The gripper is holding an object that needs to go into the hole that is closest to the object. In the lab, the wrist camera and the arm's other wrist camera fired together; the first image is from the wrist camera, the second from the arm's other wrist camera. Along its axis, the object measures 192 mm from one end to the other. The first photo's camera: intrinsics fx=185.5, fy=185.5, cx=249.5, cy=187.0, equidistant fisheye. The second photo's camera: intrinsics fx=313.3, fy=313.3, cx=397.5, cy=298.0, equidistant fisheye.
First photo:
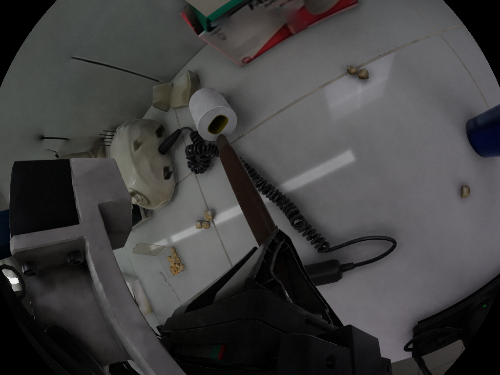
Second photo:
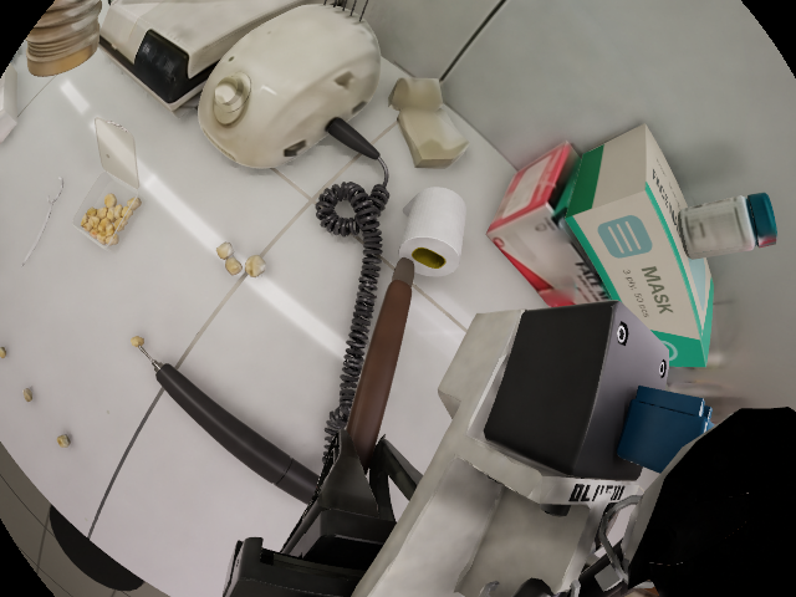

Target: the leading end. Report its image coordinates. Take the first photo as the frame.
x=218, y=136

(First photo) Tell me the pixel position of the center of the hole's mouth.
x=217, y=124

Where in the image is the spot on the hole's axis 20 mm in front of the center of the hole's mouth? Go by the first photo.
x=223, y=135

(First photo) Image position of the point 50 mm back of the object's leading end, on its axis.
x=233, y=167

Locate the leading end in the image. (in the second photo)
x=408, y=259

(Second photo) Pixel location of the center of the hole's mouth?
x=428, y=258

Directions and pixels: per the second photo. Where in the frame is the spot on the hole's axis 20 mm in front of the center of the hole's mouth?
x=423, y=281

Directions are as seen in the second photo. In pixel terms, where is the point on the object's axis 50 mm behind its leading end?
x=392, y=319

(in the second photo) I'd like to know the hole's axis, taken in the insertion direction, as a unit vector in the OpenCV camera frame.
[0.22, -0.84, 0.50]

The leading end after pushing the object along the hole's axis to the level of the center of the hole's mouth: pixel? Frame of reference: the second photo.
x=408, y=257

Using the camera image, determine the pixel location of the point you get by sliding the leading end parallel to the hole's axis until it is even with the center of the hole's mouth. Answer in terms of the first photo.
x=218, y=135

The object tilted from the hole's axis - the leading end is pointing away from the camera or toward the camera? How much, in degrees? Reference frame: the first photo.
away, 1°

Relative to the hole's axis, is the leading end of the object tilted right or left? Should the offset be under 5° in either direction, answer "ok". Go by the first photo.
ok

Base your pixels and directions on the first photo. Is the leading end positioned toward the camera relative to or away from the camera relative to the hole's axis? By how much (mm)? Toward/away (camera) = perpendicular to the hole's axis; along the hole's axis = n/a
away, 14.0 mm

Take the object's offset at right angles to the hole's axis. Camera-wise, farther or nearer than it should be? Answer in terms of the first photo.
Farther

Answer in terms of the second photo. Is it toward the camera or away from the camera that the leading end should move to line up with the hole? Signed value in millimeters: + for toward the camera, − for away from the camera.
+5.0
